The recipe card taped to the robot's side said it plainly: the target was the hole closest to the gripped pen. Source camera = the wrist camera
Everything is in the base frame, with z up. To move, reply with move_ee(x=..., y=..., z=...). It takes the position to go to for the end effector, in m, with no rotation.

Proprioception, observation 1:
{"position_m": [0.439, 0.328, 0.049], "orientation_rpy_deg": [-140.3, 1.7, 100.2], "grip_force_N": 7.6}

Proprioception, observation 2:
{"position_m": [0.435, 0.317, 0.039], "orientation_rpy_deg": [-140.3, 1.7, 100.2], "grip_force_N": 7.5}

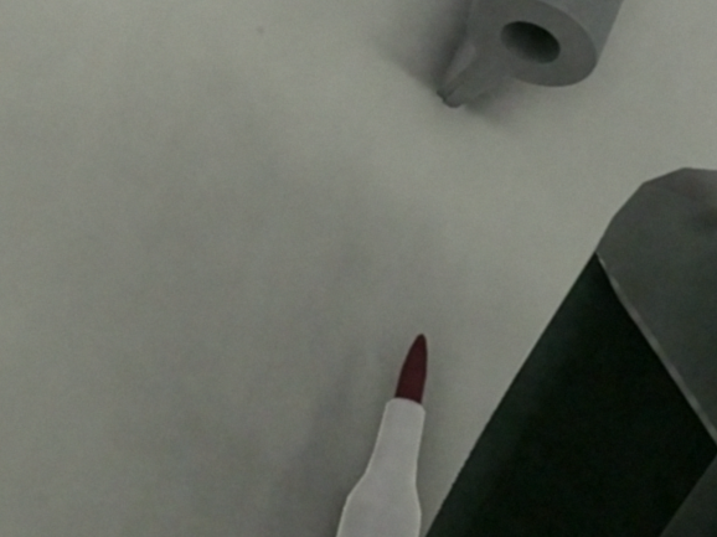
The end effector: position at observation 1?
[0.439, 0.328, 0.049]
